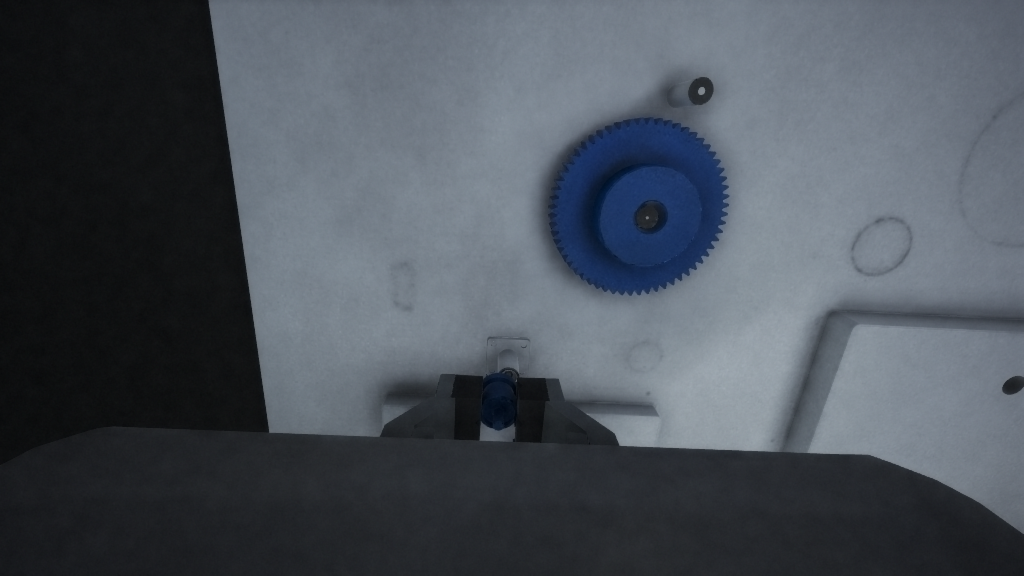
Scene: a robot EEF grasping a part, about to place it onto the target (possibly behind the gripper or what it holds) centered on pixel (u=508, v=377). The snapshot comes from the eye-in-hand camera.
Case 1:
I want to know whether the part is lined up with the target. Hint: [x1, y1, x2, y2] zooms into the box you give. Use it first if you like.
[430, 340, 530, 440]
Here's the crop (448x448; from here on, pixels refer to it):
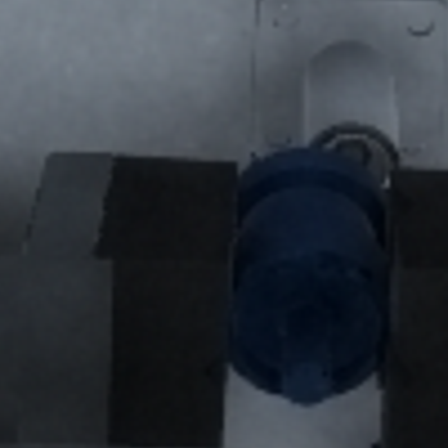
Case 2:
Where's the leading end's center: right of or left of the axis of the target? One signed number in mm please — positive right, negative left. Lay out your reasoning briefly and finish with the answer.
Leading end at [305, 220], target at [352, 169]
Gap along the axis ≈ 4.8 mm
Pushed straight on, it lands at [305, 189]
Its miss has a component of 46.6 px left
Scale that way ≈ 11.83 px/mm
Offset = 46.6 / 11.83 = 3.9 mm
=> -3.9
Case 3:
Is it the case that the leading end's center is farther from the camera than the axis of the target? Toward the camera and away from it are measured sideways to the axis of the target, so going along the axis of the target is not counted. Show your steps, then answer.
Leading end at [305, 220], target at [352, 169]
Gap along the axis ≈ 4.8 mm
Pushed straight on, it lands at [305, 189]
Its miss has a component of 18.8 px farther from the camera
Scale that way ≈ 10.33 px/mm
Offset = 18.8 / 10.33 = 1.8 mm
=> yes
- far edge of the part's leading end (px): [307, 296]
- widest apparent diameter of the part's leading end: 175 px
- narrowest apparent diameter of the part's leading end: 151 px
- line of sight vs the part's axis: 31°
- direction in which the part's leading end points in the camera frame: [-0.03, -0.31, 0.95]
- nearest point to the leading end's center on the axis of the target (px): [353, 200]
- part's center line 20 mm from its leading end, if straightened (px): [305, 373]
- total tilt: 1°
